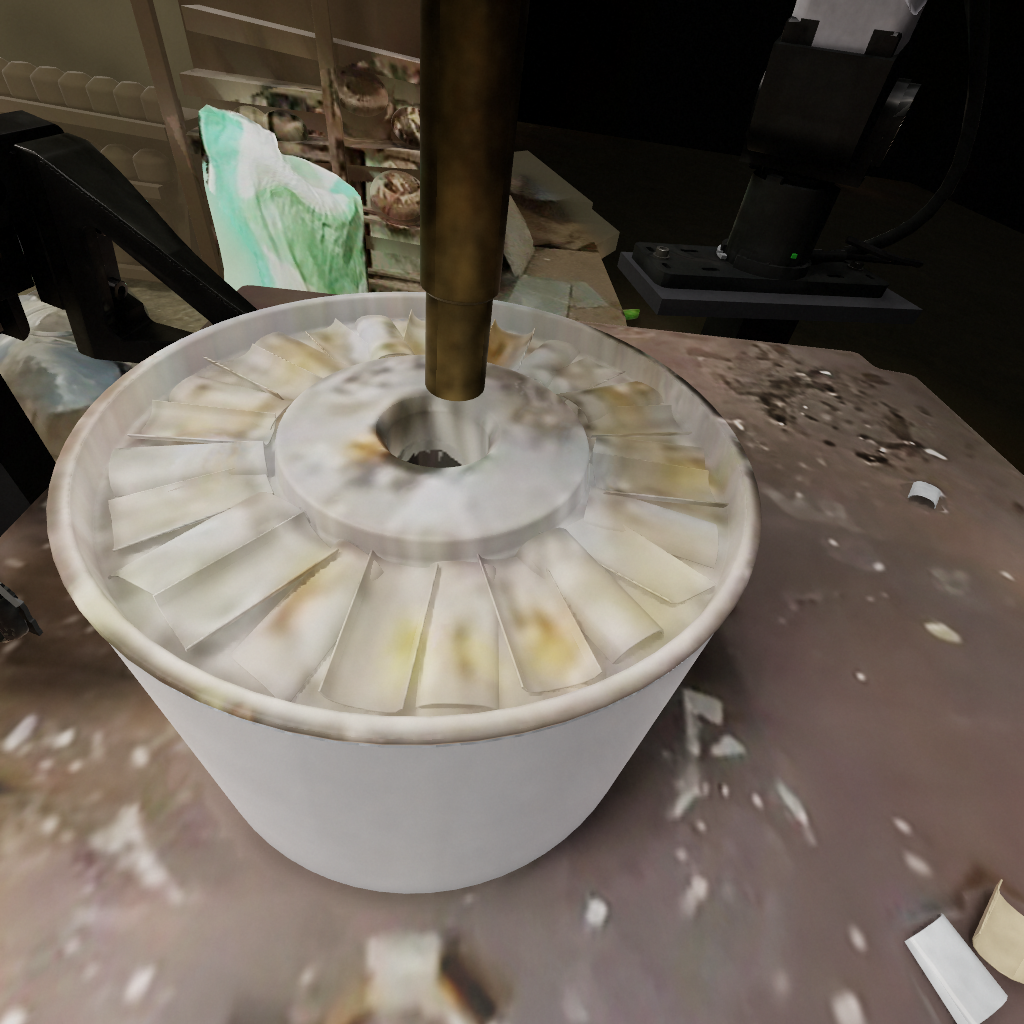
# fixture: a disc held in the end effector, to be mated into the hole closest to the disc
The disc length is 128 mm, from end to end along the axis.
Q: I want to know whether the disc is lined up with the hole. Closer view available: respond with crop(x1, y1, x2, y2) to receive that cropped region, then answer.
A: crop(180, 40, 610, 470)
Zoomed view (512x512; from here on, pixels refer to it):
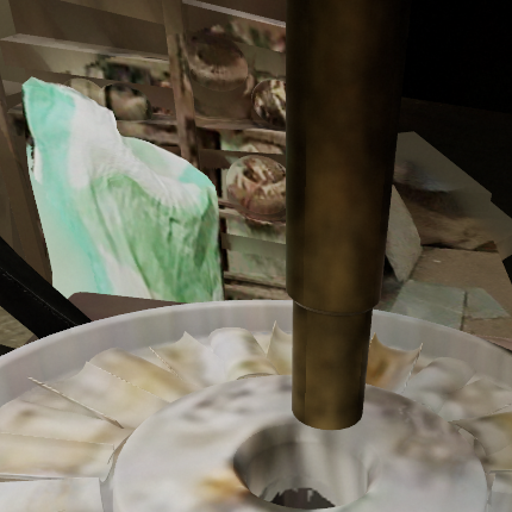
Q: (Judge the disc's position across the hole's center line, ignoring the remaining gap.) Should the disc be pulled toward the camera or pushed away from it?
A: pulled
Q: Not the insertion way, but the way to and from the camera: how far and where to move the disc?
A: 11.7 mm closer to the camera
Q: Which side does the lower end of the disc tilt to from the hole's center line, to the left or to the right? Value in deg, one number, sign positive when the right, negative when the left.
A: -1
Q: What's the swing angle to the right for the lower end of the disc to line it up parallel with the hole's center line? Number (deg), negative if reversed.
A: 1
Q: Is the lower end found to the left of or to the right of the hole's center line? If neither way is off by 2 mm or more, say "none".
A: right
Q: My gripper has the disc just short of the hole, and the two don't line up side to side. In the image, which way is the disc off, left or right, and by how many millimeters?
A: Right, 3.1 mm
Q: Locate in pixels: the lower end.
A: (327, 411)
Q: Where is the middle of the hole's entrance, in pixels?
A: (308, 461)
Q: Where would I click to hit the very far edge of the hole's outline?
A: (310, 423)
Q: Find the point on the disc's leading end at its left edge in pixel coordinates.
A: (291, 409)
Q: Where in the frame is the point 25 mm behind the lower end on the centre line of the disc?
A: (334, 273)
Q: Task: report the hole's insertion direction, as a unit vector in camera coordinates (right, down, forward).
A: [-0.11, 0.72, 0.69]
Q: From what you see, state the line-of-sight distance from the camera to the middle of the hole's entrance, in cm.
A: 11.3 cm
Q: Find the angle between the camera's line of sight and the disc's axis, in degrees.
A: 59
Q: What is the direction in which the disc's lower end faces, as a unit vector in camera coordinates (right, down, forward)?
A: [-0.12, 0.72, 0.69]
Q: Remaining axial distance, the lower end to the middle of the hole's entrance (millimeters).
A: 3.3 mm
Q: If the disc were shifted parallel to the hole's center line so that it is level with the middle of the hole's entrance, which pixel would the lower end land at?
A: (326, 427)
